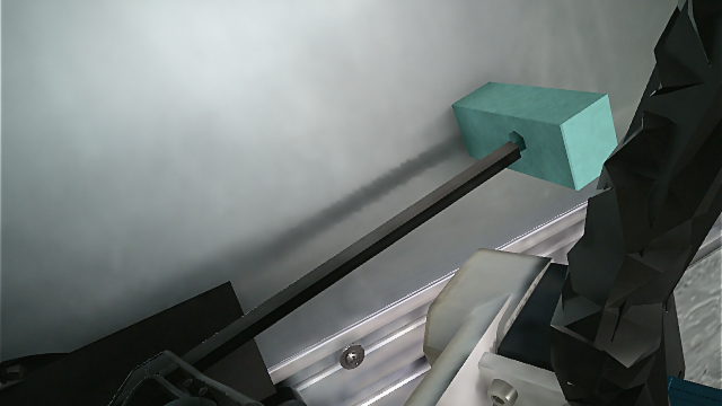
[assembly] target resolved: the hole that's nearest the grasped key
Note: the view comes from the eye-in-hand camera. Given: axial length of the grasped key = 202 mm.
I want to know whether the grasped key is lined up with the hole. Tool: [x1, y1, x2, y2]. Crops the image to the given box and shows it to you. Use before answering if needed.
[440, 90, 560, 210]
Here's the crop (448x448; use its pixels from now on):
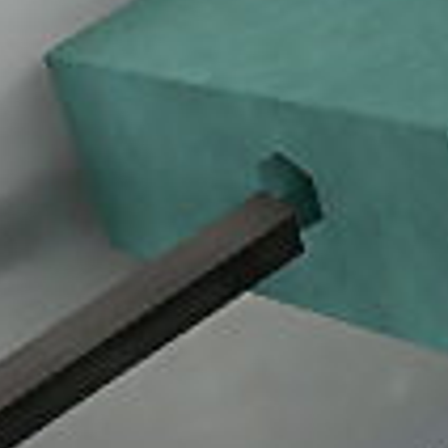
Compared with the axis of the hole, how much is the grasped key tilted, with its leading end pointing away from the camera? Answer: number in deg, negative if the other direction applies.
0.5
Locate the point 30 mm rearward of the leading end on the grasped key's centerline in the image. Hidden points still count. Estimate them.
(51, 374)
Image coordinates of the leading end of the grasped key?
(274, 225)
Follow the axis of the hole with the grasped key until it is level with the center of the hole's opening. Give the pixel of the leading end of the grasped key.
(308, 203)
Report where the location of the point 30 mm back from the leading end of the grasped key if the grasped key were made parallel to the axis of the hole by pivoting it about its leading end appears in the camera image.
(49, 373)
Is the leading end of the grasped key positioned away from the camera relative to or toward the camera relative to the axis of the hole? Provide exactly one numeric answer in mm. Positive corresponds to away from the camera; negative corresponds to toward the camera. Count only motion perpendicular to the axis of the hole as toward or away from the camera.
-1.7
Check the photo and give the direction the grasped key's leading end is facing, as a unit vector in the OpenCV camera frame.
[0.82, -0.52, 0.25]
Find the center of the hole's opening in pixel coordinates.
(290, 191)
